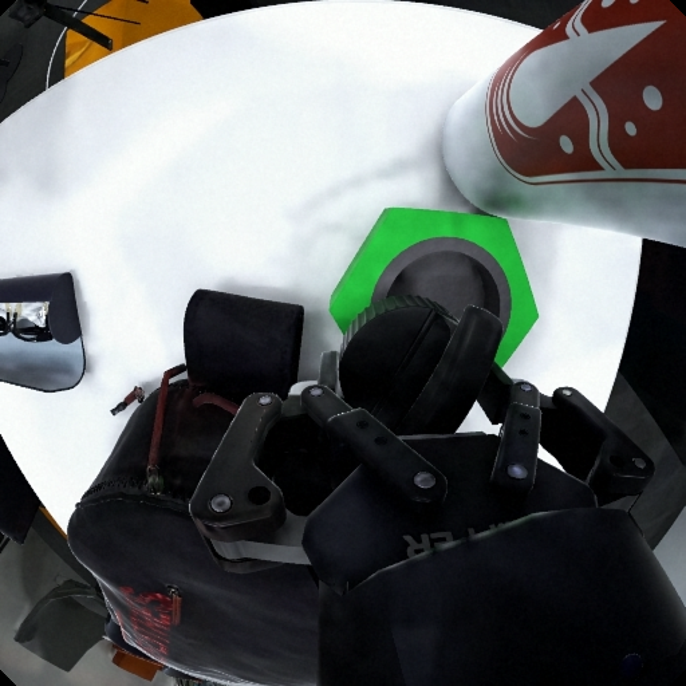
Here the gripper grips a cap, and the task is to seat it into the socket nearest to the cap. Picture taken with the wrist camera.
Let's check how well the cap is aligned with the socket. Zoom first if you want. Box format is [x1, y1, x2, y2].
[190, 130, 570, 510]
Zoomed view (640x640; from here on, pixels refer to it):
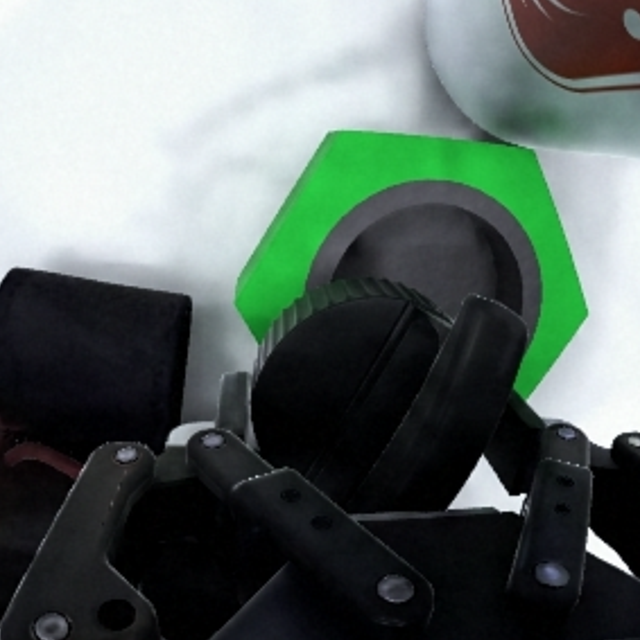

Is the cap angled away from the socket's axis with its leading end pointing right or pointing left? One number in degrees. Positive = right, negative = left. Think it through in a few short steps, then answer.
Leading end at (358, 378)
50 mm back along its center line: (392, 465)
If it were straight, that would be at (392, 463)
The difference has a component of 0.1 px left
At about 3.97 px/mm, that's 0.1 / 3.97 = 0.0 mm
Its tail end leans asin(0.0 / 50) = 0° that way
Final answer: 0

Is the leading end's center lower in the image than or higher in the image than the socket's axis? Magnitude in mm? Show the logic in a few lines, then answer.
Leading end at (358, 378), socket at (429, 308)
Gap along the axis ≈ 10.4 mm
Pushed straight in, it lands at (353, 365)
Its miss has a component of 58.5 px down in the image
Scale that way ≈ 2.81 px/mm
Offset = 58.5 / 2.81 = 20.8 mm
Final answer: Lower, 20.8 mm

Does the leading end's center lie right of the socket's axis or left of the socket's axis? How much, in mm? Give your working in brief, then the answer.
Leading end at (358, 378), socket at (429, 308)
Gap along the axis ≈ 10.4 mm
Pushed straight in, it lands at (353, 365)
Its miss has a component of 71.4 px left
Scale that way ≈ 2.87 px/mm
Offset = 71.4 / 2.87 = 24.9 mm
Final answer: Left, 24.9 mm

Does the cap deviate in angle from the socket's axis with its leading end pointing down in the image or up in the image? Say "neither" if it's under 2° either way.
neither
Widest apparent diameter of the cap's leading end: 209 px
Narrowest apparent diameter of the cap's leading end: 186 px
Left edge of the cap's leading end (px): (252, 378)
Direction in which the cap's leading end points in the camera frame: [0.00, -0.39, 0.92]
